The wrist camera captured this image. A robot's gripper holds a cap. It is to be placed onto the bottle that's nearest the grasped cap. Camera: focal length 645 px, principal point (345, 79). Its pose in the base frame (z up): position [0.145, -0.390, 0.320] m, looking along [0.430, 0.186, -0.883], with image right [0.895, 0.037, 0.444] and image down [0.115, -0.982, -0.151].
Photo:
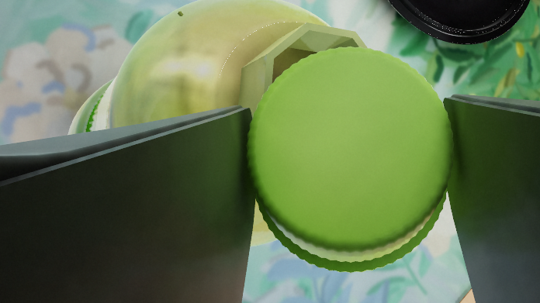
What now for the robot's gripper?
Swing the cap's rear end 15° toward the bottom of the picture and 25° to the far side, pivoting on its leading end. Shift the cap 15 mm toward the top of the picture and 4 mm to the far side. Then push it straight on.

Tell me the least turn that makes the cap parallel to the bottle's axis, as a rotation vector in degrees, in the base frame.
[9, 27, 0]

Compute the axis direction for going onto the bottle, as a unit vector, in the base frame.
[0.00, 0.00, -1.00]

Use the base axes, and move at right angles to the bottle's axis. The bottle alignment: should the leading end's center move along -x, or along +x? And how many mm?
0 mm

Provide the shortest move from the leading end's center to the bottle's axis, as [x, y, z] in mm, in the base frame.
[-0.1, 15.0, 0.0]
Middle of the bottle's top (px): (328, 91)
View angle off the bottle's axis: 26°
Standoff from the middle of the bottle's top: 10 mm
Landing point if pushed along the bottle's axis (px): (325, 172)
